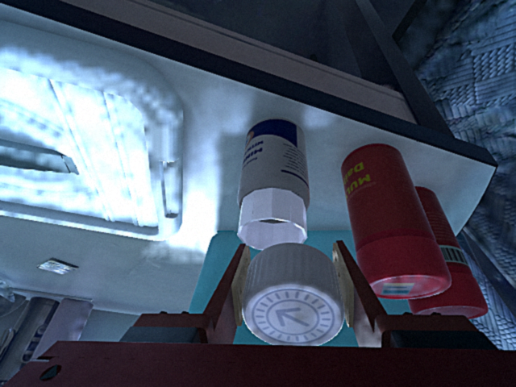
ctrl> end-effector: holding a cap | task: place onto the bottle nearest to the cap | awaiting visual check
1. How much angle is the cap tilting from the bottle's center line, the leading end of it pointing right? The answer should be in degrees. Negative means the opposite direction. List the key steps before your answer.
Leading end at x=291, y=278
20 mm back along its center line: x=292, y=311
If it were straight, that would be at x=291, y=319
The difference has a component of 0.5 px left
At about 2.18 px/mm, that's 0.5 / 2.18 = 0.2 mm
Its rear end leans asin(0.2 / 20) = 1° that way, so its leading end points right
=> 1
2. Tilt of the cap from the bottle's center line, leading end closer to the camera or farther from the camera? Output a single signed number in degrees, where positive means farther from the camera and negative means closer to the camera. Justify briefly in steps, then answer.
If it were straight, the cap would be seen about 70° from end-on
It's seen about 45° from end-on
Its rear end leans 70 - 45 = 25° closer to the camera, so its leading end points farther from the camera
=> 25
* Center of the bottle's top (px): x=271, y=236
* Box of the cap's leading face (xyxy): [247, 242, 337, 308]
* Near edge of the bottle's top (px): x=270, y=217
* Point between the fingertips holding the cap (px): x=291, y=261
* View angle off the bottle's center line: 62 deg
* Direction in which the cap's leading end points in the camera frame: [0.10, -0.45, 0.89]
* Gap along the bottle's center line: 23.7 mm
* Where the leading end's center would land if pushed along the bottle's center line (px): x=290, y=237
